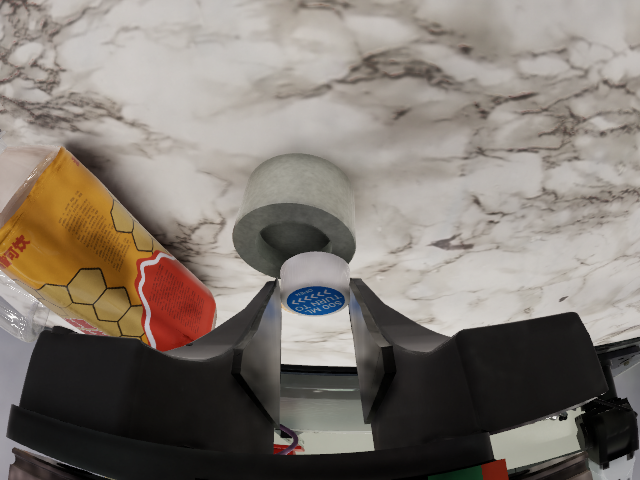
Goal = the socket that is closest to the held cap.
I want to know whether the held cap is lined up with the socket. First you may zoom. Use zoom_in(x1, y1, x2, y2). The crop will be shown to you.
zoom_in(220, 190, 400, 370)
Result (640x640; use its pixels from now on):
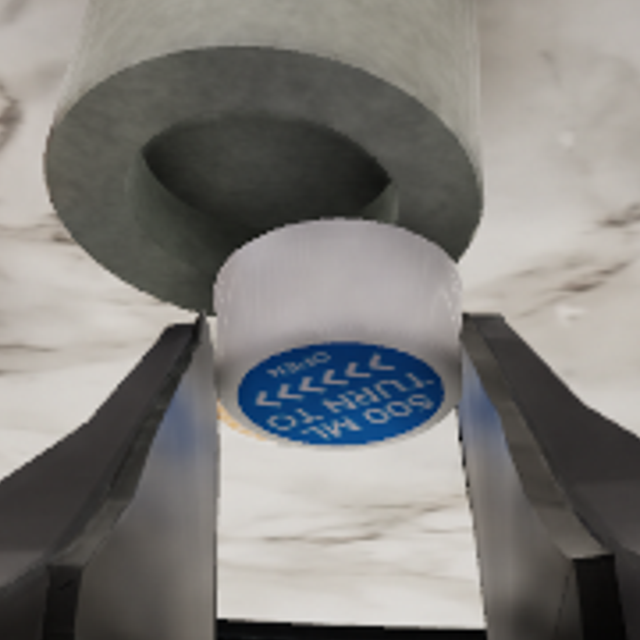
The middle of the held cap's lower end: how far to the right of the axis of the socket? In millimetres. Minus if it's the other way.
10
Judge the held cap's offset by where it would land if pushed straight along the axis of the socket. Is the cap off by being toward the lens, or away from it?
Away from the lens, 14 mm.
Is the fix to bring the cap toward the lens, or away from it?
Toward the lens, 14 mm.
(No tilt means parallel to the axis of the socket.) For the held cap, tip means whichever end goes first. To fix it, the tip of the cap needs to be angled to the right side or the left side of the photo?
It needs to be angled to the right side.
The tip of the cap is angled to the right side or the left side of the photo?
It is angled to the left side.
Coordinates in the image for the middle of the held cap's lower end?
[338, 294]
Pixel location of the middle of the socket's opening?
[260, 205]
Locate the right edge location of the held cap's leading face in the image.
[461, 298]
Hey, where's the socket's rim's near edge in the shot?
[265, 111]
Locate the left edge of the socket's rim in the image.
[125, 192]
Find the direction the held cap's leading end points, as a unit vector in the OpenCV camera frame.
[-0.03, -0.76, 0.65]
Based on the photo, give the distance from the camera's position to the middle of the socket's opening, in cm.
13.8 cm
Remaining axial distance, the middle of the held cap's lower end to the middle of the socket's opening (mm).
2 mm
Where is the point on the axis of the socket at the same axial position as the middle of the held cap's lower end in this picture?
[258, 220]
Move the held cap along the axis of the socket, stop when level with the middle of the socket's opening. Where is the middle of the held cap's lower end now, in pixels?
[339, 280]
